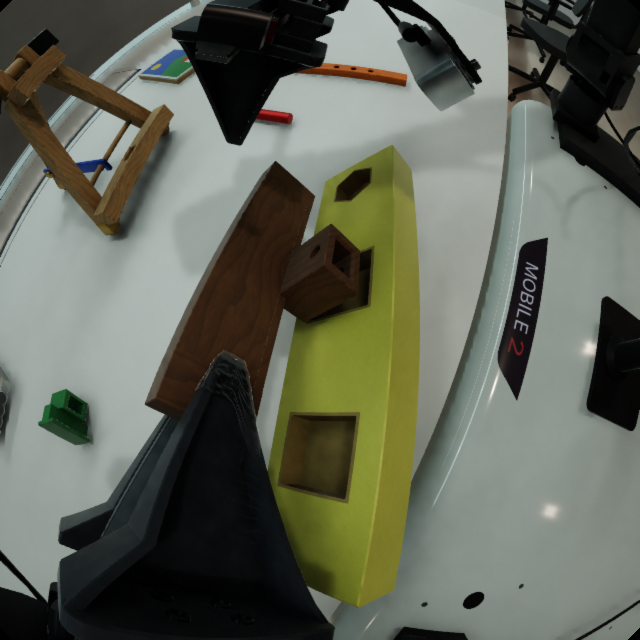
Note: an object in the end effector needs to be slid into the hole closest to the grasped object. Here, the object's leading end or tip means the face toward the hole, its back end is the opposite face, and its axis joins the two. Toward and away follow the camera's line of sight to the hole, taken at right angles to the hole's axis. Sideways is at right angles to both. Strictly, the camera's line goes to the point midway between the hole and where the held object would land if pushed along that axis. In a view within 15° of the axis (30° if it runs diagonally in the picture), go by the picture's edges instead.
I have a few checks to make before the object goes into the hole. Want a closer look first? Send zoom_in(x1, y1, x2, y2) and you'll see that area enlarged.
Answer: zoom_in(240, 140, 460, 360)
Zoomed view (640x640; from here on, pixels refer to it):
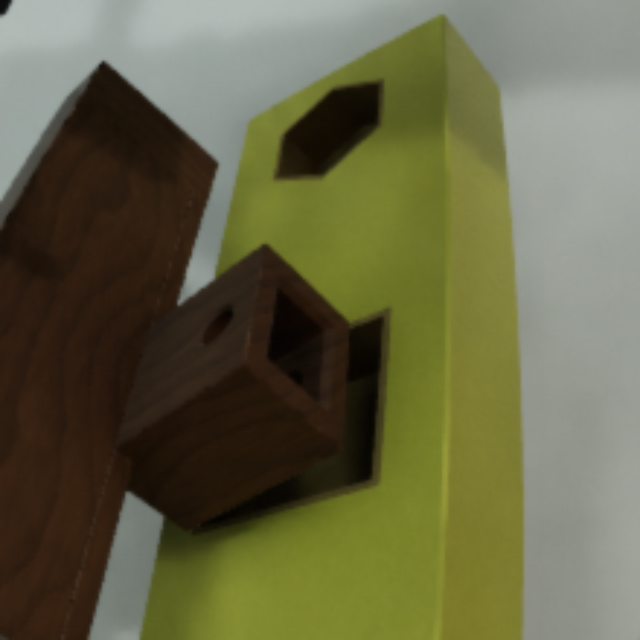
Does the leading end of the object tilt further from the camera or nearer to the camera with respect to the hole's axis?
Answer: nearer
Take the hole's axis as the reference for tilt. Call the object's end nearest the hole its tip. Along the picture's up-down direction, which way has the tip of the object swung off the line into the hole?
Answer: Downward
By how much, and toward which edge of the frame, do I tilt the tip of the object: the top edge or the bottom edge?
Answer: 2.2° toward the top edge
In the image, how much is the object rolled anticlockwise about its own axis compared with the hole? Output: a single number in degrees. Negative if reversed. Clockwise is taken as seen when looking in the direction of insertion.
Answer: 8.7
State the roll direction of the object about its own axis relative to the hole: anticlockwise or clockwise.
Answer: anticlockwise
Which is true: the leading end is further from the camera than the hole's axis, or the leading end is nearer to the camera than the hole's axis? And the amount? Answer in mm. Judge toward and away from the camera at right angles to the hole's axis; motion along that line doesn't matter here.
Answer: nearer, 3.9 mm
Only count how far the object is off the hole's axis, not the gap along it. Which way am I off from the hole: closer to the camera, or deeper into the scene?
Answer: Closer to the camera.
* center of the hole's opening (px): (290,422)
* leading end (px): (269,427)
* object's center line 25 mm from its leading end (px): (152,331)
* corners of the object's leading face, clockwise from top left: (211,409), (351,322), (344,450), (186,533)
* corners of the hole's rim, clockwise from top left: (226,378), (383,315), (371,479), (198,527)
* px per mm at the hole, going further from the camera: 3.7
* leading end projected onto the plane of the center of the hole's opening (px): (292,444)
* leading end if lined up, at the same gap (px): (267,405)
